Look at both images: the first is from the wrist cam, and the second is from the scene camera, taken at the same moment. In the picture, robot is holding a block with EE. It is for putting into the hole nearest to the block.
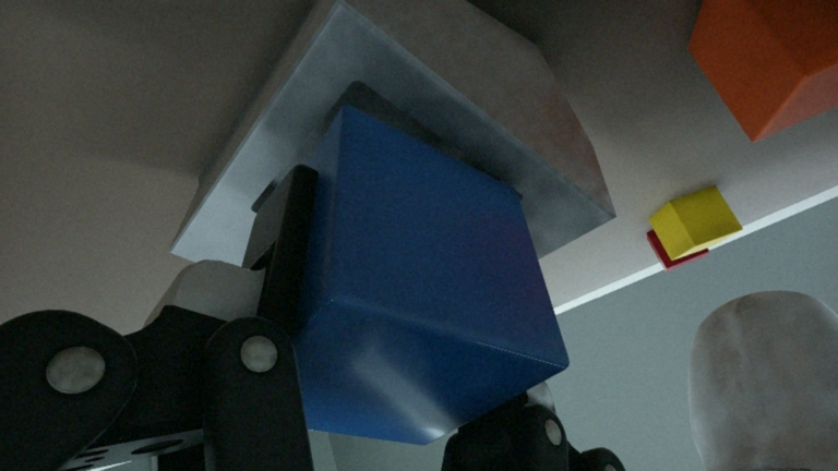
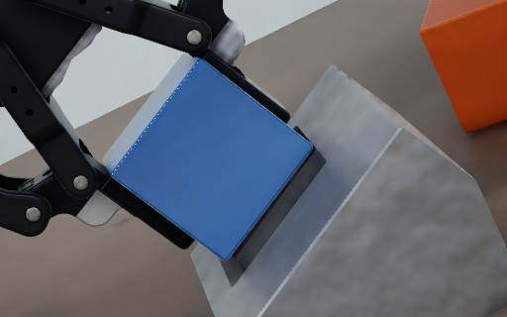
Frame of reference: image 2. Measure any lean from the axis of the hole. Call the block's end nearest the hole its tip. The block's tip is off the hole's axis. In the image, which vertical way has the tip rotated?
Down
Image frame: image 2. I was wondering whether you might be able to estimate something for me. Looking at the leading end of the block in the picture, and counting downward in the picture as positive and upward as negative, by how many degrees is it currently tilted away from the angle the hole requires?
+3°
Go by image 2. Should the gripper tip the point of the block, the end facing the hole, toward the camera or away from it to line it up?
Away from it
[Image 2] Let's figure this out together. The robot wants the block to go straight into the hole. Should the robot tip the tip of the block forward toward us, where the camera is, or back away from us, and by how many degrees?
Back away from us, 5 degrees.
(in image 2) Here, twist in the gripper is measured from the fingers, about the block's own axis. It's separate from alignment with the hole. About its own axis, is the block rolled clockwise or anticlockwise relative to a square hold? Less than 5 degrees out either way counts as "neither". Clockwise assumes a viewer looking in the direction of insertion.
anticlockwise
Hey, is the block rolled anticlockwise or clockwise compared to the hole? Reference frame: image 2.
anticlockwise
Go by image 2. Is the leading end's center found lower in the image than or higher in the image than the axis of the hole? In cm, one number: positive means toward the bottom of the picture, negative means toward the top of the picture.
-0.09
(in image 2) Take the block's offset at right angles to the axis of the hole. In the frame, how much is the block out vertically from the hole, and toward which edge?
0.9 mm, toward the top edge
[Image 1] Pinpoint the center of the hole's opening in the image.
(383, 203)
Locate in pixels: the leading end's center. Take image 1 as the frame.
(386, 213)
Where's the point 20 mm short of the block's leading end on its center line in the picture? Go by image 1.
(388, 273)
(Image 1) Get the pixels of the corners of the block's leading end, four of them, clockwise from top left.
(344, 99), (518, 187), (414, 286), (263, 237)
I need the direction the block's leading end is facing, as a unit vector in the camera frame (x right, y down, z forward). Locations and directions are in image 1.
[-0.07, -0.74, 0.66]
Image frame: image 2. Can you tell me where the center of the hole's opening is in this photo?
(265, 203)
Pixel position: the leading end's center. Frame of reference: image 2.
(259, 195)
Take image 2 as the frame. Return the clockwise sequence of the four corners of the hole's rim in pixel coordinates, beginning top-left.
(296, 124), (327, 161), (232, 288), (210, 240)
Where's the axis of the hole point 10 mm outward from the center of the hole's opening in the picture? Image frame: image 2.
(242, 187)
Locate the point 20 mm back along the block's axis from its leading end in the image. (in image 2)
(214, 161)
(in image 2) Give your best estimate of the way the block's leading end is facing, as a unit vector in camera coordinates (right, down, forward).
[0.78, 0.60, 0.19]
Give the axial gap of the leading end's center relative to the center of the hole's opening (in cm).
0.34 cm
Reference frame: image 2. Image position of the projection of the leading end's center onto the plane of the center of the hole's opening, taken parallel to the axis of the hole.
(266, 200)
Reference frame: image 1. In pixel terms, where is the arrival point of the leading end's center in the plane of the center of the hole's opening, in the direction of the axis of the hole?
(387, 203)
